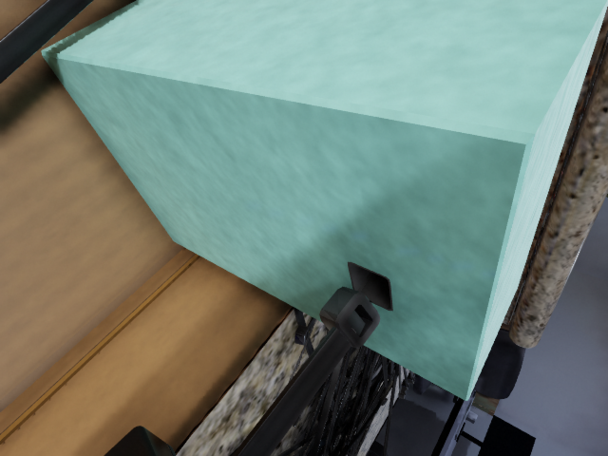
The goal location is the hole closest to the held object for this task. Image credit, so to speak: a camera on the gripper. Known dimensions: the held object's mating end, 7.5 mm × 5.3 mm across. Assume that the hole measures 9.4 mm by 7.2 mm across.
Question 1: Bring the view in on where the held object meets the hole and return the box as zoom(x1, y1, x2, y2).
zoom(180, 196, 440, 456)
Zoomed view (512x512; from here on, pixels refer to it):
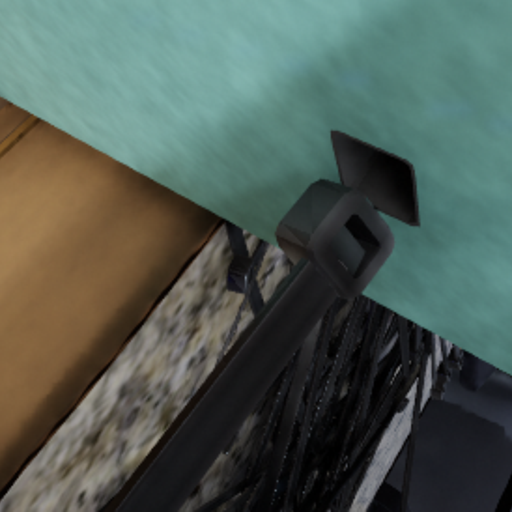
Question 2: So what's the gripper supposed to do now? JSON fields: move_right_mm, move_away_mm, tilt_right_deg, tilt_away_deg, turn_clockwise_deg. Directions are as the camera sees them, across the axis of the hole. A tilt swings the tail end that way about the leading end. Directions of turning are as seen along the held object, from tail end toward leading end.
{"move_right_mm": -0.2, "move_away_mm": 0.0, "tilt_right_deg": 3, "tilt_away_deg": -3, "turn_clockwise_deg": 27}
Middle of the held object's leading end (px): (362, 204)
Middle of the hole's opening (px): (375, 179)
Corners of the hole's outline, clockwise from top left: (332, 130), (410, 164), (417, 226), (345, 192)
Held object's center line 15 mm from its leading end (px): (248, 353)
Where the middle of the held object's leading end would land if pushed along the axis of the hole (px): (377, 181)
